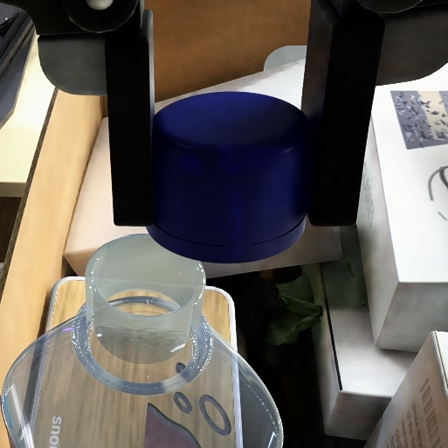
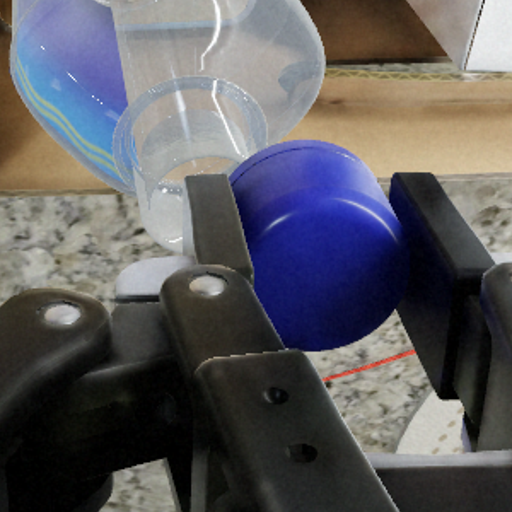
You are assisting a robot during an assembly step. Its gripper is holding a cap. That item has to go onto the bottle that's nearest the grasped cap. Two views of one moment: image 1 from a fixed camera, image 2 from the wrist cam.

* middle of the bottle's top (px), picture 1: (144, 275)
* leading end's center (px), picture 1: (222, 219)
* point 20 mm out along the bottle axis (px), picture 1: (149, 206)
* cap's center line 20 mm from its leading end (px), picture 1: (226, 128)
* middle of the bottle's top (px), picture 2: (206, 204)
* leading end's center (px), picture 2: (298, 218)
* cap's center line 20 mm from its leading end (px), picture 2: (319, 274)
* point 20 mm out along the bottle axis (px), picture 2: (223, 273)
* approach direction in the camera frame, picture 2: [-0.13, -0.58, 0.81]
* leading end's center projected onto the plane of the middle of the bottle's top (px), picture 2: (283, 177)
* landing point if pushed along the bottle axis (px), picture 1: (214, 261)

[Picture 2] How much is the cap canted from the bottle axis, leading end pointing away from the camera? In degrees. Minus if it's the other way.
12

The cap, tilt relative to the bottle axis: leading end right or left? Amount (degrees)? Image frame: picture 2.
right, 1 degree

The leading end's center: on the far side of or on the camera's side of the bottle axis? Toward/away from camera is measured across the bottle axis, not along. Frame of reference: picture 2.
camera's side

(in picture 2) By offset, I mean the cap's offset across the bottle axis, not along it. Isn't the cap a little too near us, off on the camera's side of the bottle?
Yes

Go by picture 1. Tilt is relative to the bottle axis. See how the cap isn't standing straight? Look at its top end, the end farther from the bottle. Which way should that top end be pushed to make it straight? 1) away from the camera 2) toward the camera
2
